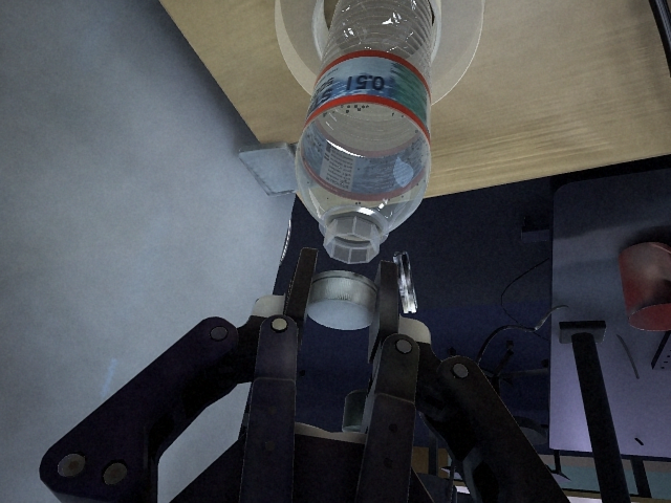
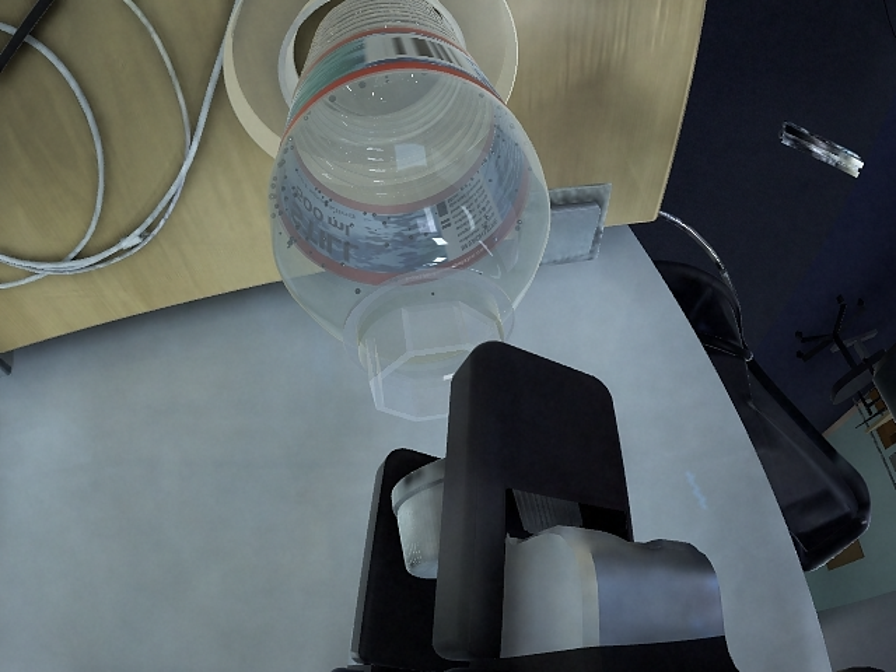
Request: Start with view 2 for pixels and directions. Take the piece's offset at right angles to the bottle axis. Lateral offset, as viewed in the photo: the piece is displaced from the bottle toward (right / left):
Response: Right
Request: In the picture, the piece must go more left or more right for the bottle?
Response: More left
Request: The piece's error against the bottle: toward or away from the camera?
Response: Away
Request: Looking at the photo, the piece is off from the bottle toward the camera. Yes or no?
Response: No
